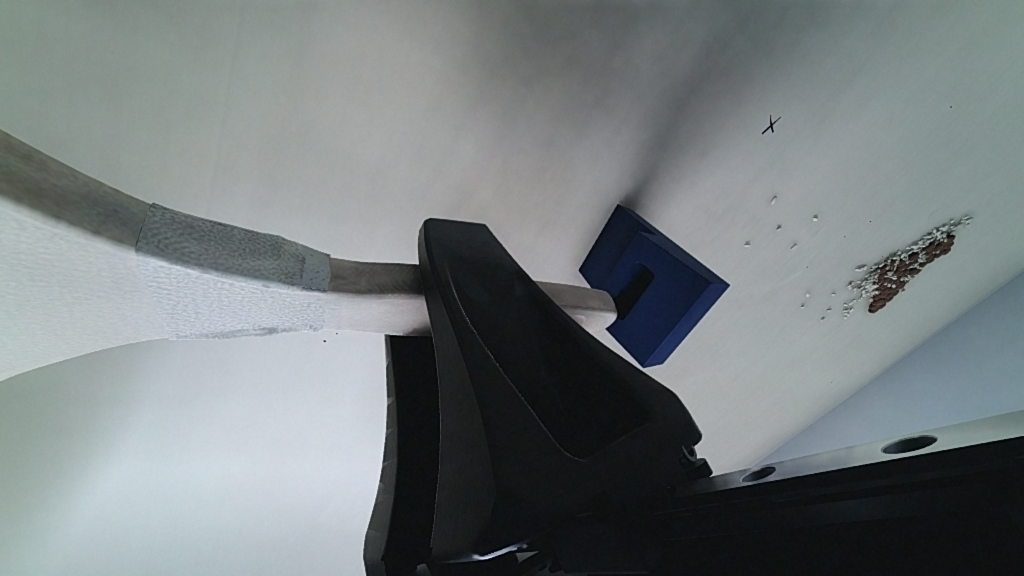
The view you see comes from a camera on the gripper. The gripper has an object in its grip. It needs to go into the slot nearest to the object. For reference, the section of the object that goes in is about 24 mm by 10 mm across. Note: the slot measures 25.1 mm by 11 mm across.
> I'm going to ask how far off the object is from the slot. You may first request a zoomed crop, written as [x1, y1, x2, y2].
[500, 220, 710, 430]
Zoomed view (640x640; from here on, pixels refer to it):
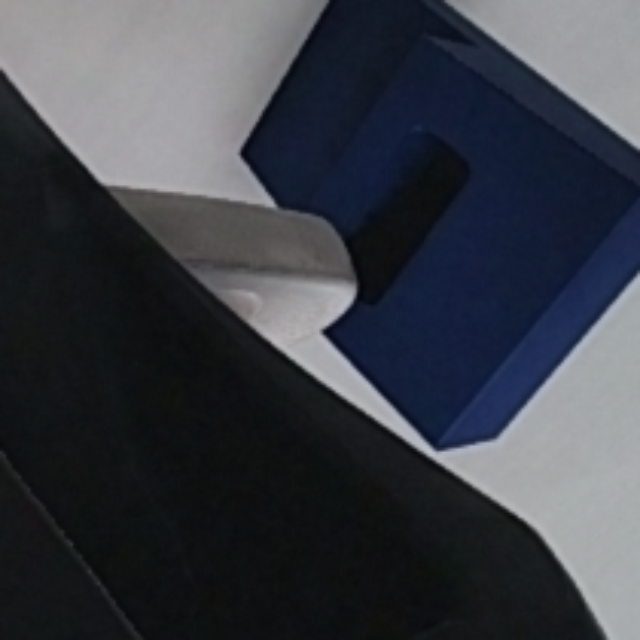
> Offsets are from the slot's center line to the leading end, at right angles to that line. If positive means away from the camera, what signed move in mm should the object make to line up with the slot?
-3.7 mm
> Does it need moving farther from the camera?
No.
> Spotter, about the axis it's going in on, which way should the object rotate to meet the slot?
Counterclockwise
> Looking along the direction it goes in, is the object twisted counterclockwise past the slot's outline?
No.
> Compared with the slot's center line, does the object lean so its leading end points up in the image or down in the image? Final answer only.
down
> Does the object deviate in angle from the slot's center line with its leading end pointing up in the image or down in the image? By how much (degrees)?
down, 5°
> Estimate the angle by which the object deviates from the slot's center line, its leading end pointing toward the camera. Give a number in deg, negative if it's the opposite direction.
3
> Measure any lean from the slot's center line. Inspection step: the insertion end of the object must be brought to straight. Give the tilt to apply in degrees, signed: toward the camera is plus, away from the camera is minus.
-3°
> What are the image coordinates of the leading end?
(315, 297)
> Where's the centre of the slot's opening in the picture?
(393, 217)
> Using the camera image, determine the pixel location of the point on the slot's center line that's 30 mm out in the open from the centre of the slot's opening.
(251, 211)
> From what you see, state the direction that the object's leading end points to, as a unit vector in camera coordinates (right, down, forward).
[0.81, 0.11, 0.58]
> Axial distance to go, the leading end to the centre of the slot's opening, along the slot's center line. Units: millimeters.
12.7 mm
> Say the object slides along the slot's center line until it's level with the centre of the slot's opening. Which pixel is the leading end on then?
(370, 295)
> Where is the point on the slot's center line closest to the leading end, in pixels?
(338, 215)
